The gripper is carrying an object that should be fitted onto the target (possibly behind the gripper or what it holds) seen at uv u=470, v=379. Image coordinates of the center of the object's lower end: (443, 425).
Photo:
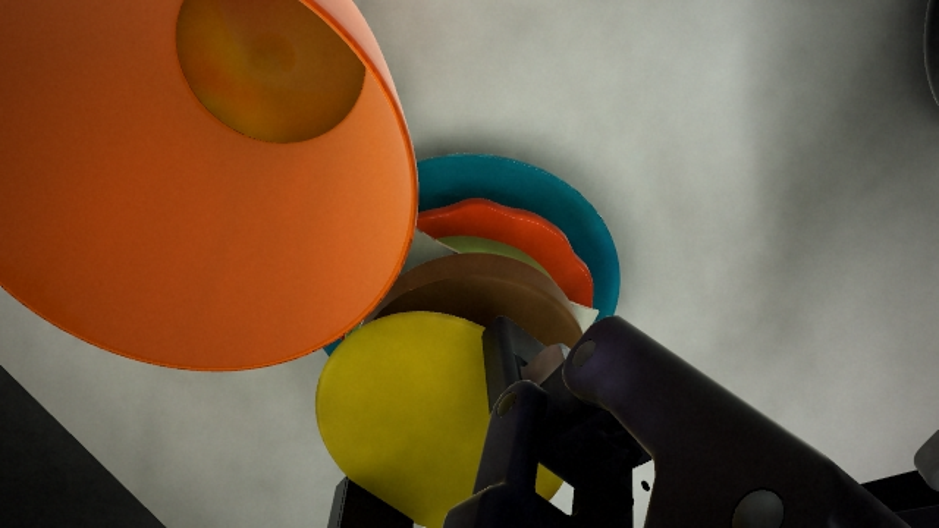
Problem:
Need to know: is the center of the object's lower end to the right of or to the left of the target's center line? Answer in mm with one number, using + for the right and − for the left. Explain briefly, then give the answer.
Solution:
Leading end at (443, 425), target at (470, 379)
Gap along the axis ≈ 16.4 mm
Pushed straight on, it lands at (442, 380)
Its miss has a component of 27.9 px to the left
Scale that way ≈ 3.62 px/mm
Offset = 27.9 / 3.62 = 7.7 mm
Final answer: -7.7
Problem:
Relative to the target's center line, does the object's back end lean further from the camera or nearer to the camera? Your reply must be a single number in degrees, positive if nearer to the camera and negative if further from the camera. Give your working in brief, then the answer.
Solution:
Leading end at (443, 425)
10 mm back along its center line: (443, 447)
If it were straight, that would be at (443, 456)
The difference has a component of 7.5 px nearer to the camera
At about 2.79 px/mm, that's 7.5 / 2.79 = 2.7 mm
Its back end leans asin(2.7 / 10) = 16° that way, so its leading end points further from the camera
Final answer: 16
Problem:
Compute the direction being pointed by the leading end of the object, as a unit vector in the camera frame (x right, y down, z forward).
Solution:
[-0.05, -0.31, 0.95]
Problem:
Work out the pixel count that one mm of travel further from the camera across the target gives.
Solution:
2.7
